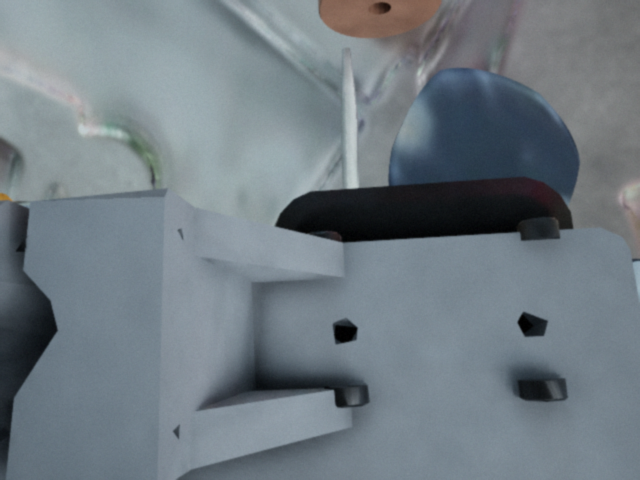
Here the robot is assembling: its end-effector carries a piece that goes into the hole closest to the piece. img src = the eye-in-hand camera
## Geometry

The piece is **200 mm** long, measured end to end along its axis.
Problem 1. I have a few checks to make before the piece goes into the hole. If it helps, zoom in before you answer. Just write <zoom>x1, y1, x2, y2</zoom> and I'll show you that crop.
<zoom>250, 0, 430, 180</zoom>
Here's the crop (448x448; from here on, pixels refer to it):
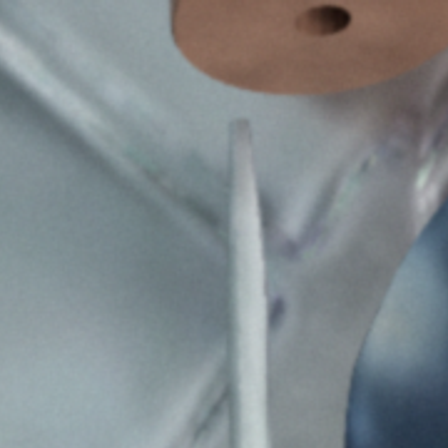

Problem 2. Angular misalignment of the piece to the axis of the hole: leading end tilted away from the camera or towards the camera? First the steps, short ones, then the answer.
If it were straight, the piece would be seen about 64° from end-on
It's seen about 68° from end-on
Its back end leans 68 - 64 = 4° away from the camera, so its leading end points towards the camera
Final answer: towards

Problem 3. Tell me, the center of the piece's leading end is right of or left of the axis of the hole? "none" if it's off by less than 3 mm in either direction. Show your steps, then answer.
Leading end at [239, 122], hole at [322, 21]
Gap along the axis ≈ 9.1 mm
Pushed straight in, it lands at [236, 60]
Its miss has a component of 88.6 px left
Scale that way ≈ 7.29 px/mm
Offset = 88.6 / 7.29 = 12.2 mm
Final answer: left

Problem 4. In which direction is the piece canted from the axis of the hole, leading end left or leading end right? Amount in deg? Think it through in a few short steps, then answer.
Leading end at [239, 122]
30 mm back along its center line: [246, 333]
If it were straight, that would be at [250, 329]
The difference has a component of 4.2 px left
At about 7.17 px/mm, that's 4.2 / 7.17 = 0.6 mm
Its back end leans asin(0.6 / 30) = 1° that way, so its leading end points right
Final answer: right, 1°

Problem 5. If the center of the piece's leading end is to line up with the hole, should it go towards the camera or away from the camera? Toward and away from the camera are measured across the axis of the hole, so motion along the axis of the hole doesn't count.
towards

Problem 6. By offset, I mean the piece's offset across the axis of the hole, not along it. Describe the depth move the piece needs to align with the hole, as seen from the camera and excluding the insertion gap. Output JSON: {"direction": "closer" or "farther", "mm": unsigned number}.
{"direction": "closer", "mm": 7.8}
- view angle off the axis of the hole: 60°
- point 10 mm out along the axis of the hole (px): [326, 92]
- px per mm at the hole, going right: 7.5
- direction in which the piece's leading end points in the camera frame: [-0.03, -1.00, 0.02]
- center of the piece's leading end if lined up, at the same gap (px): [326, 86]
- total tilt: 4°
